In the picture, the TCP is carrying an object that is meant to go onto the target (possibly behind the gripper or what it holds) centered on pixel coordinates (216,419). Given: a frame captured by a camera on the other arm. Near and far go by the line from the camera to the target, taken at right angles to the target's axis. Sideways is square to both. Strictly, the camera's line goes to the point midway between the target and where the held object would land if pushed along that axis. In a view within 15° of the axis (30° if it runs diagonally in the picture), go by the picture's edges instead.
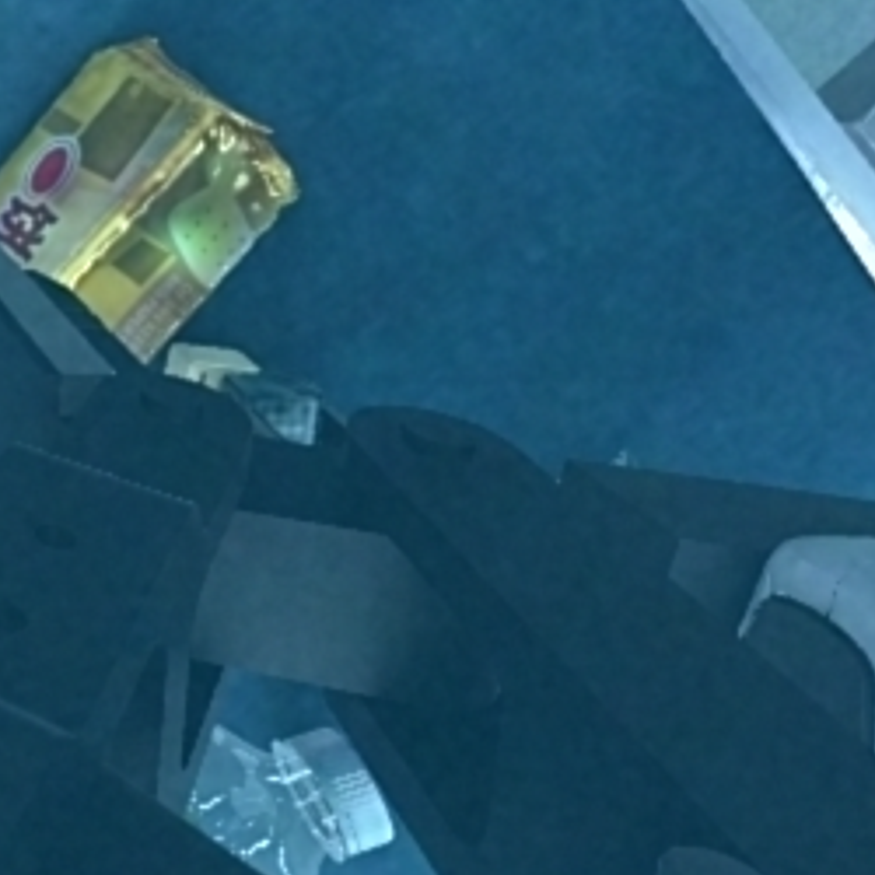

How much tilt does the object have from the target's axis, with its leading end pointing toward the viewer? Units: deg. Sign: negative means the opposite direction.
-1

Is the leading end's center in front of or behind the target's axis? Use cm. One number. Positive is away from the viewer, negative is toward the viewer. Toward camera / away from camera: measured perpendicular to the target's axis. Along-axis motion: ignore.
+0.70

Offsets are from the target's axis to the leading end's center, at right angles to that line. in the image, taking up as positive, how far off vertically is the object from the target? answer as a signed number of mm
+10.1 mm

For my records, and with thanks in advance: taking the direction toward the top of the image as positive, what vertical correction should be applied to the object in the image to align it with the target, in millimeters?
-10.1 mm

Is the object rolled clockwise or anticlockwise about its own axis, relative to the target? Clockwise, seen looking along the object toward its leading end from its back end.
anticlockwise

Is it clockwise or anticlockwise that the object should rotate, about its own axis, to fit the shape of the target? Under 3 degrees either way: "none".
clockwise

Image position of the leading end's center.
[255, 416]

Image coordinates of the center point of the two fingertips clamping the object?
[274, 433]

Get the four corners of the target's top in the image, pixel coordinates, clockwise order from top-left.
[193, 363], [264, 371], [238, 474], [168, 466]

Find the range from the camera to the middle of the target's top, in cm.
48.2 cm

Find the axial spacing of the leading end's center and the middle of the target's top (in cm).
0.27 cm

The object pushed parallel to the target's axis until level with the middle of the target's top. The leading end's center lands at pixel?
[251, 412]
